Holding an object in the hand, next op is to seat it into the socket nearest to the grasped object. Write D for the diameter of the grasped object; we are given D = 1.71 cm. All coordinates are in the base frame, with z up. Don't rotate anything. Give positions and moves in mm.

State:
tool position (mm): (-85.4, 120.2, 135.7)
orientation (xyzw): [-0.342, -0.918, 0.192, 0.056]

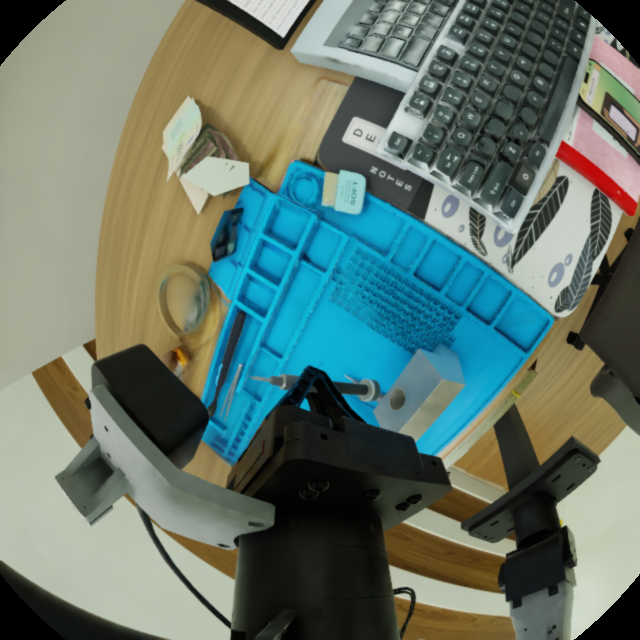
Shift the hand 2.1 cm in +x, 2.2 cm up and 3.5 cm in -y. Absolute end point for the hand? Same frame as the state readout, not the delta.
(-64.4, 85.2, 157.7)
